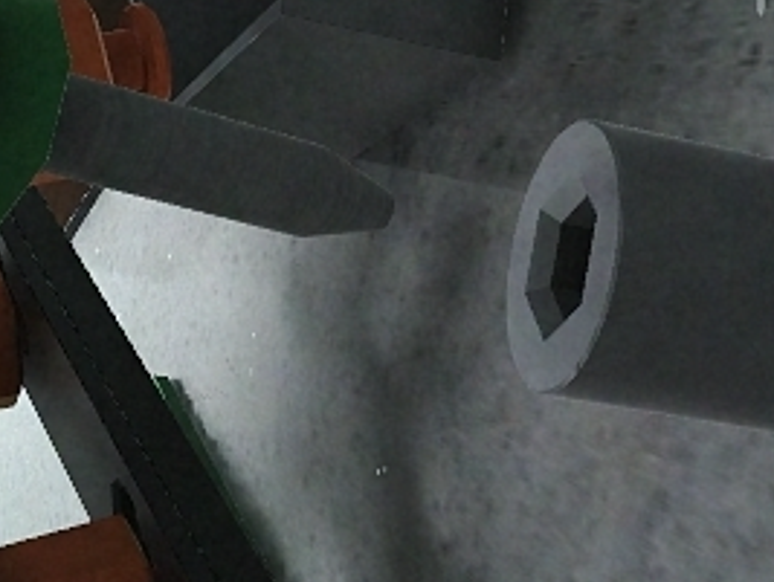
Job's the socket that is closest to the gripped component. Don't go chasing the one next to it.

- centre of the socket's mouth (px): (559, 255)
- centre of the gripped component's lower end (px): (384, 211)
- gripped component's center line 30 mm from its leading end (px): (33, 115)
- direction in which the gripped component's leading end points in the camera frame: [0.76, 0.26, 0.60]
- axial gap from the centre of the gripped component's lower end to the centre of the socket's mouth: 15.5 mm
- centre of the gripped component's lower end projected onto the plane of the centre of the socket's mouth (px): (570, 246)
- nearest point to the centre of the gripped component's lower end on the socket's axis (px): (375, 220)
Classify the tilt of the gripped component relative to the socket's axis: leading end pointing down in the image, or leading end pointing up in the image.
down
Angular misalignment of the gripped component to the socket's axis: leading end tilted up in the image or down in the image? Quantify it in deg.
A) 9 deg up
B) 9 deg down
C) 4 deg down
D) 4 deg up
C
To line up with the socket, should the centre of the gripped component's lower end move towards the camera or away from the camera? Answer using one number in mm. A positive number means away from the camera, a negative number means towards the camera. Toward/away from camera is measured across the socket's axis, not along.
+1.8
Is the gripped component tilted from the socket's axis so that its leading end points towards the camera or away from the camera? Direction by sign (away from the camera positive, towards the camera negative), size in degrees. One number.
+18
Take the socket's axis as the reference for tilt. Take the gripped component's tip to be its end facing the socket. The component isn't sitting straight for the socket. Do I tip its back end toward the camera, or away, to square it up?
Away
